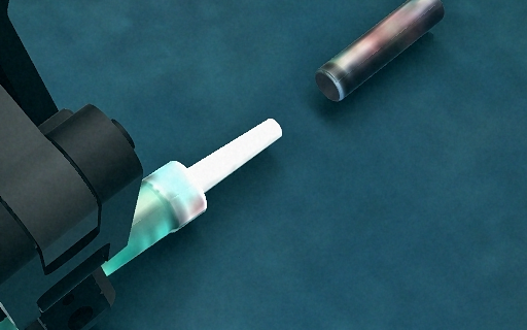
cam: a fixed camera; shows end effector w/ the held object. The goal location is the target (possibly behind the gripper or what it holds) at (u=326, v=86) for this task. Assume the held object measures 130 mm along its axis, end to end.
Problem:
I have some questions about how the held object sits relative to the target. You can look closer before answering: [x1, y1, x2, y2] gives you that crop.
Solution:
[180, 30, 360, 210]
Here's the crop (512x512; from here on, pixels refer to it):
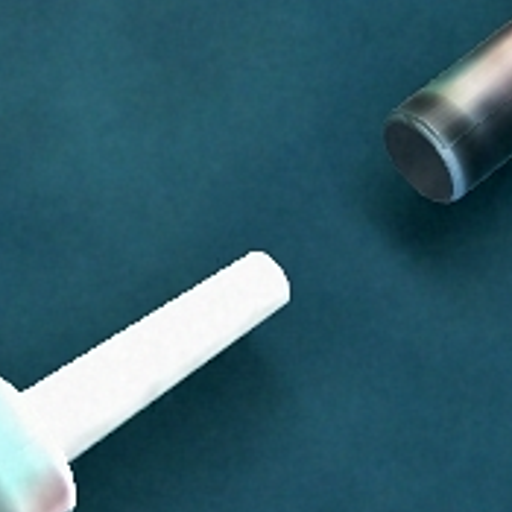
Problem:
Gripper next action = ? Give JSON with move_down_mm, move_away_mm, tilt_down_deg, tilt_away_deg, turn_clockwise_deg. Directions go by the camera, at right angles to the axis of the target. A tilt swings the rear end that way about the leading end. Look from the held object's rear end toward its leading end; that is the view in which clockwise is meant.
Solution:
{"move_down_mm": -0.1, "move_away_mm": 0.3, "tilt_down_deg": 4, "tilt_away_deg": 6, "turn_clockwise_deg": 0}
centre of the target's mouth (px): [417, 161]
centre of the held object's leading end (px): [269, 277]
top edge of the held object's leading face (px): [251, 251]
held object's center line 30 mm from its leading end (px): [29, 438]
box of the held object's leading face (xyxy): [248, 250, 290, 304]
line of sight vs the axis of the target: 64 degrees
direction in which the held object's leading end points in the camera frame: [0.74, -0.51, 0.43]
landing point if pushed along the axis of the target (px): [418, 161]
